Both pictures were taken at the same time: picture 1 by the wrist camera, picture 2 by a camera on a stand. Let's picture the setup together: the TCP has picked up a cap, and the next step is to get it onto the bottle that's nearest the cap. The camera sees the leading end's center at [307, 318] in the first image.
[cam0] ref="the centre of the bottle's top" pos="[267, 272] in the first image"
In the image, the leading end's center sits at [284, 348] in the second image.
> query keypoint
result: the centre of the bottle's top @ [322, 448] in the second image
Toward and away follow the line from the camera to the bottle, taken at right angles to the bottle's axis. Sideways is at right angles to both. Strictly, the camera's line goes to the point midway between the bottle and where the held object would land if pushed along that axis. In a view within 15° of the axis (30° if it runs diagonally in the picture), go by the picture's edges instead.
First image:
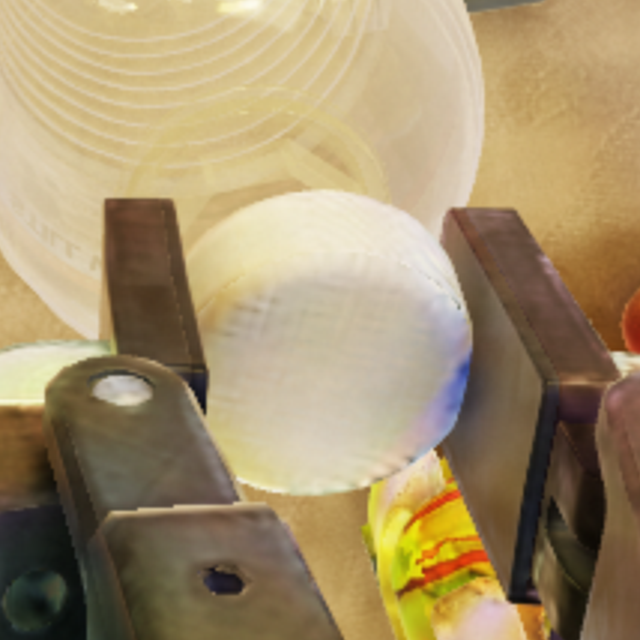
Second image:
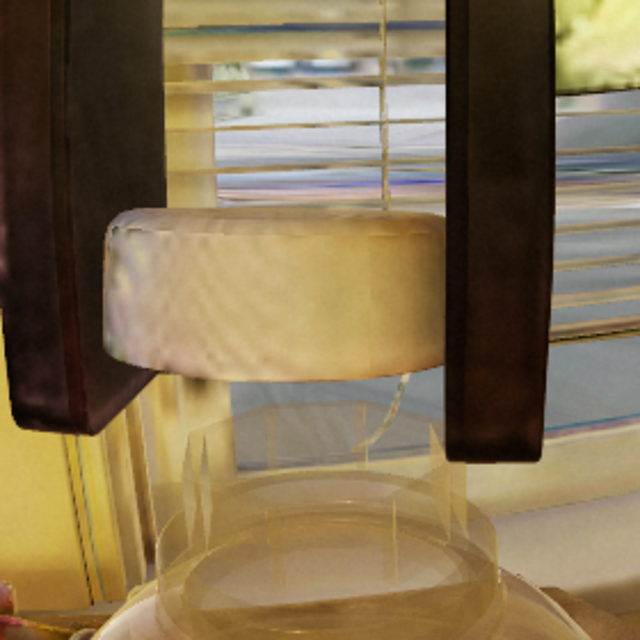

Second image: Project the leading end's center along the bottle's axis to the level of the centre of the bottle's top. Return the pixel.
[289, 442]
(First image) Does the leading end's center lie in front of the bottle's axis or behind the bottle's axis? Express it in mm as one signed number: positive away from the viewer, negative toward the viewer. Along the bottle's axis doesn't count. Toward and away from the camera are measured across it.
1.9
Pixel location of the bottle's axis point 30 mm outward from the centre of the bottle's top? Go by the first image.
[314, 421]
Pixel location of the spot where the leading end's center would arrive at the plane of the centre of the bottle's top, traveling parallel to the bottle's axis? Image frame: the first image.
[295, 281]
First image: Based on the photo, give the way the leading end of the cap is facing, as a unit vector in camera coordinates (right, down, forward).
[0.01, -0.56, 0.83]
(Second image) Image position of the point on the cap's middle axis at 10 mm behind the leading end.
[284, 225]
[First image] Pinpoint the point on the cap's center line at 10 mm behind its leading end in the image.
[322, 380]
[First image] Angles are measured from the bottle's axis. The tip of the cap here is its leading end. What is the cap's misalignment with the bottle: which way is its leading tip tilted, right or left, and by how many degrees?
Right, 3 degrees
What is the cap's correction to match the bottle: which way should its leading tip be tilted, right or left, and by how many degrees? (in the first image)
Left, 3 degrees
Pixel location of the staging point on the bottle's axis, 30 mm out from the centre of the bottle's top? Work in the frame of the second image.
[310, 78]
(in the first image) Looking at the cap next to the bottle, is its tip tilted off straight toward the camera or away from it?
Its tip is tilted off toward the camera.
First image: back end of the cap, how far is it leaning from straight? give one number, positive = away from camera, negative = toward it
+7°
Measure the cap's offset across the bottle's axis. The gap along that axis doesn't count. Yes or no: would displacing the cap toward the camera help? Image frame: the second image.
Yes
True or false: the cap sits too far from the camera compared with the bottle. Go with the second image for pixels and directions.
True
